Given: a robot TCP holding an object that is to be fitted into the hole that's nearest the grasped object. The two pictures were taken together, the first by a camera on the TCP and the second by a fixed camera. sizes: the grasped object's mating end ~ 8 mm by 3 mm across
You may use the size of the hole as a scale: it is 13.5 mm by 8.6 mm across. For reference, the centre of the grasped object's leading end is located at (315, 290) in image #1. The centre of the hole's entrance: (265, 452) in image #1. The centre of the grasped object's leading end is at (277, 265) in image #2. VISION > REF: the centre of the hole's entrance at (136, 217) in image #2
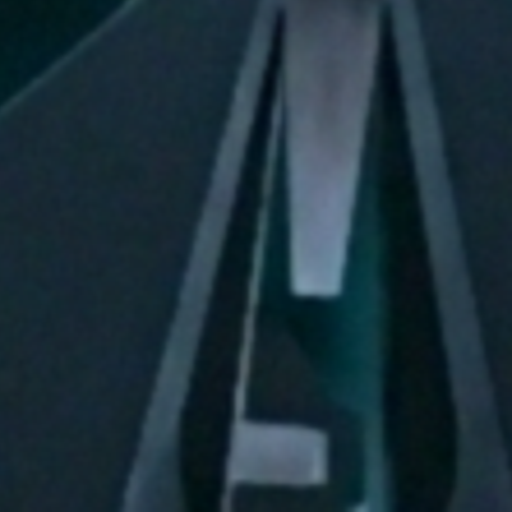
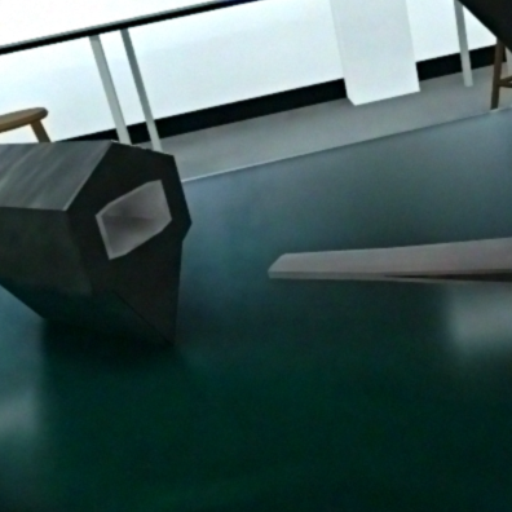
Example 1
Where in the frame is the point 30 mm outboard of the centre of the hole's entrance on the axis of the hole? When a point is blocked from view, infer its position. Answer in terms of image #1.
(282, 326)
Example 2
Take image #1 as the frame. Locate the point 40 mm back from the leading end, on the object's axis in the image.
(329, 67)
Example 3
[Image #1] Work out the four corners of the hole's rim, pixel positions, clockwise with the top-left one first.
(214, 422), (319, 431), (318, 483), (210, 473)
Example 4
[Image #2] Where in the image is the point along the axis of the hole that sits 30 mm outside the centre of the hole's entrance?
(272, 226)
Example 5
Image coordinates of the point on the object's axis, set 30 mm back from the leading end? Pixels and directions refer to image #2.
(481, 261)
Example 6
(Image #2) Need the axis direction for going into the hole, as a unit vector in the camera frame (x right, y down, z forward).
[-0.85, 0.02, 0.53]
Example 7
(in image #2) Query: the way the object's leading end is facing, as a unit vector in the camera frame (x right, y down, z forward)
[-0.85, 0.12, 0.51]
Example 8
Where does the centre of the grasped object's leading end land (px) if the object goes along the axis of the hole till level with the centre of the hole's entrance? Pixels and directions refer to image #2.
(128, 249)
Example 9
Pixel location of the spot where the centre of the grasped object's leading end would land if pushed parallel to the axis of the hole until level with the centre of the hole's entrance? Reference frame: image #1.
(294, 428)
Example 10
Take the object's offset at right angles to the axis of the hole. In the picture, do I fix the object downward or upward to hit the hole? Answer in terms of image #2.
Fix it upward in the picture.
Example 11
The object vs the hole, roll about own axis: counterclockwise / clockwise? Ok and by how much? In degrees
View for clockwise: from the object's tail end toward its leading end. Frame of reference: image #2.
0 deg
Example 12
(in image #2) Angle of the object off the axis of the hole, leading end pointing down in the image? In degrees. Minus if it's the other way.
6
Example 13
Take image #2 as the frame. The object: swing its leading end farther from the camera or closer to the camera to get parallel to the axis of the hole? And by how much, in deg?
0 deg
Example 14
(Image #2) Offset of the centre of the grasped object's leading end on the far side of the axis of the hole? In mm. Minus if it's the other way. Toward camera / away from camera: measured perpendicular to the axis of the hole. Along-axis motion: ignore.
-0.7
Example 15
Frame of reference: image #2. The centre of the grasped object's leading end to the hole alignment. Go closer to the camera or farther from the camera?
farther
